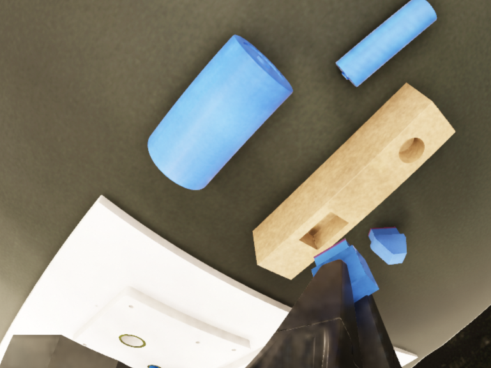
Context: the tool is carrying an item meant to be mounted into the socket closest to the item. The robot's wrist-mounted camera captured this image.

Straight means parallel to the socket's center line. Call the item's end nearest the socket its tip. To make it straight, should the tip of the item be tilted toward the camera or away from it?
The tip should be tilted 4.8° toward the camera.
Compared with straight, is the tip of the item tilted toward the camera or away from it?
The tip is tilted 4.8° away from the camera.
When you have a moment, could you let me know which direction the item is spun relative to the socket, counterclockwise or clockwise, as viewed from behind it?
Clockwise
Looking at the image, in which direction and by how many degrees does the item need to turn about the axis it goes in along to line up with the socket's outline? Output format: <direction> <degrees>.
counterclockwise 14.4
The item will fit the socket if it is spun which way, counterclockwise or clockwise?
counterclockwise
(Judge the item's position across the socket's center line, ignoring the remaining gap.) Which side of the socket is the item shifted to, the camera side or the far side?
The camera side, 2.0 mm.
